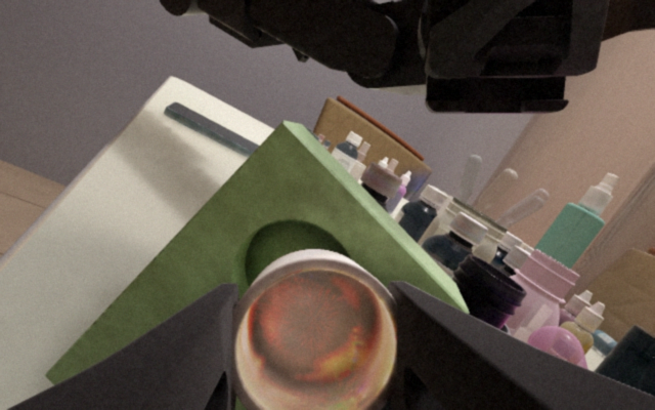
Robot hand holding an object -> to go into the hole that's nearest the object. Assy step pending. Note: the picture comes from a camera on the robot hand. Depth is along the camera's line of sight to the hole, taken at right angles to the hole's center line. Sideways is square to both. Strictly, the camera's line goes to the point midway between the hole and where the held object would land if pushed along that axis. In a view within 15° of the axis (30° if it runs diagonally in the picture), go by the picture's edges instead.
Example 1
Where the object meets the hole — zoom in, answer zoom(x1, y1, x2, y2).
zoom(90, 20, 480, 410)
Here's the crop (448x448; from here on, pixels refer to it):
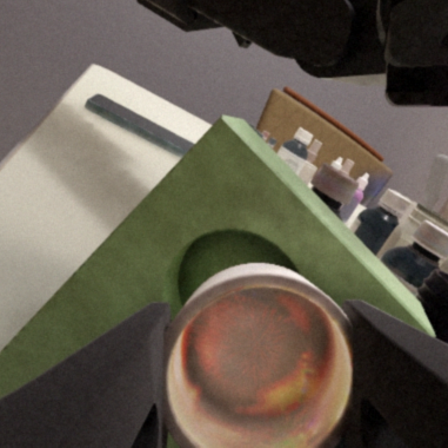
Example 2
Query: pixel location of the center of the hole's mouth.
x=232, y=301
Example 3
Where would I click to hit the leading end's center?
x=256, y=341
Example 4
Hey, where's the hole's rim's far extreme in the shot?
x=200, y=360
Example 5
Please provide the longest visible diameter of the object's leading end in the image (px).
162
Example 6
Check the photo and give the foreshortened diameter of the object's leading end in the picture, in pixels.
157
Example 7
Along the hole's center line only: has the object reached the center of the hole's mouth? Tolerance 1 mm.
No
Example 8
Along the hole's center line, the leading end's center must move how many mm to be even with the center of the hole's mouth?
17.3 mm
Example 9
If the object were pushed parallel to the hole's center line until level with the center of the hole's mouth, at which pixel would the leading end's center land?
x=271, y=306
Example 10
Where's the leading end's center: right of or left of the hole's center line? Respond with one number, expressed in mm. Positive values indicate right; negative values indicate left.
7.6
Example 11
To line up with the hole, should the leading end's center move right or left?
Left
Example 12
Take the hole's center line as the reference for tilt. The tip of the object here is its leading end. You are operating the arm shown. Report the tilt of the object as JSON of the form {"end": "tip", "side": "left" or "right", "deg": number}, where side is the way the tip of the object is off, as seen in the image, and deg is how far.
{"end": "tip", "side": "left", "deg": 9}
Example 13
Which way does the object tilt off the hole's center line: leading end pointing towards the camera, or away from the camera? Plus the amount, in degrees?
12° away
